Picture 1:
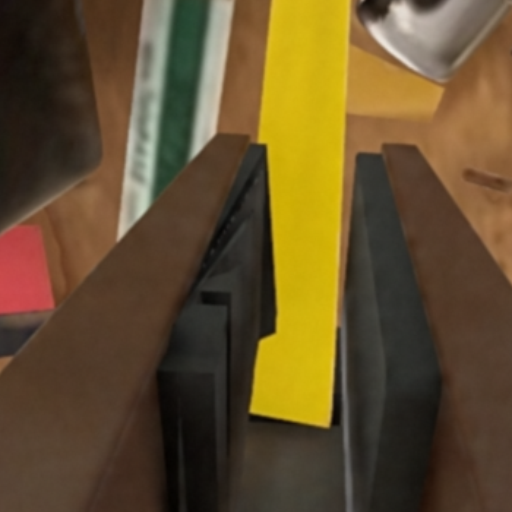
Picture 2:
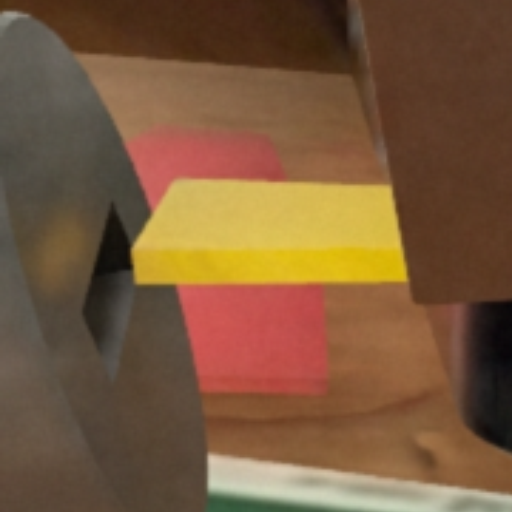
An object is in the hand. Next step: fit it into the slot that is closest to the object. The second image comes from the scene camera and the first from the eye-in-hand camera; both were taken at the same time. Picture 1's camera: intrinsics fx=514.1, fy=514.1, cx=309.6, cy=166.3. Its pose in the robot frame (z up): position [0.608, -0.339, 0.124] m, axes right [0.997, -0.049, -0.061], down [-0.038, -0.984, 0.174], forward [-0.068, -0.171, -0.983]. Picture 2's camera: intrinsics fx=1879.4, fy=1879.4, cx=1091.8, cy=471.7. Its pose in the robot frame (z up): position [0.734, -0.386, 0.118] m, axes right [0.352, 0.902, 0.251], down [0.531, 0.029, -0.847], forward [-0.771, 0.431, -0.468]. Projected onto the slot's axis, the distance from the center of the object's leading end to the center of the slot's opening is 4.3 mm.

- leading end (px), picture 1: [281, 412]
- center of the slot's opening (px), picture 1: [285, 407]
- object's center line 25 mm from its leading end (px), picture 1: [292, 268]
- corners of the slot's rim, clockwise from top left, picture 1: [233, 389], [341, 393], [341, 426], [226, 420]
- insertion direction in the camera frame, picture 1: [0.01, 0.87, 0.50]
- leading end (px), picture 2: [155, 228]
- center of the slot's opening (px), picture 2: [112, 289]
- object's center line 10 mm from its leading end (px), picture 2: [305, 230]
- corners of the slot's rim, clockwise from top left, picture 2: [112, 200], [140, 267], [113, 385], [81, 313]
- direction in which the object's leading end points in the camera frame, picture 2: [-0.97, 0.02, -0.25]
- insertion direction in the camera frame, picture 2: [-0.95, 0.23, -0.21]
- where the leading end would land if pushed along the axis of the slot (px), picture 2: [92, 241]
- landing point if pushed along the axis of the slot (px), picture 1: [282, 429]
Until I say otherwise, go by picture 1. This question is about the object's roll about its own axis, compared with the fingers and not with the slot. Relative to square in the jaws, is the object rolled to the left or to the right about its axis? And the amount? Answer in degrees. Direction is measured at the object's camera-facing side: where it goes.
7° left
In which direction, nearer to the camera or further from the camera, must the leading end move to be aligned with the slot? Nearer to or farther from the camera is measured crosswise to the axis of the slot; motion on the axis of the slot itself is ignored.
further
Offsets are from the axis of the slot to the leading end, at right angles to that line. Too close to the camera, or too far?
Too close.
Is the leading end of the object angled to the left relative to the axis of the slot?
yes
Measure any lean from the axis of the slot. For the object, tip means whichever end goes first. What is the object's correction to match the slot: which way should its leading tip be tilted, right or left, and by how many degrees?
Right, 7 degrees
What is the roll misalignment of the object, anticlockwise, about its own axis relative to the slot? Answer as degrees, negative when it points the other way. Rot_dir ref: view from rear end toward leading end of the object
-6
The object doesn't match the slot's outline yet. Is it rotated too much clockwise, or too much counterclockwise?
It's rotated too much clockwise.
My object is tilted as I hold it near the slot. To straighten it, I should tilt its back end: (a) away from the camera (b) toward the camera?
b
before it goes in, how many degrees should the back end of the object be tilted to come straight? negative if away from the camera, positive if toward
+11°
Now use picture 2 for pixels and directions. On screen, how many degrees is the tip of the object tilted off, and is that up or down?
13°, up
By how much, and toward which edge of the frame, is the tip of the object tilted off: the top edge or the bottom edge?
13° toward the top edge
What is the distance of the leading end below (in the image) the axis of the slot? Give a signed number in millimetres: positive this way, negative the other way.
-4
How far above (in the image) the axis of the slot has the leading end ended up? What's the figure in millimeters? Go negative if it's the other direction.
4
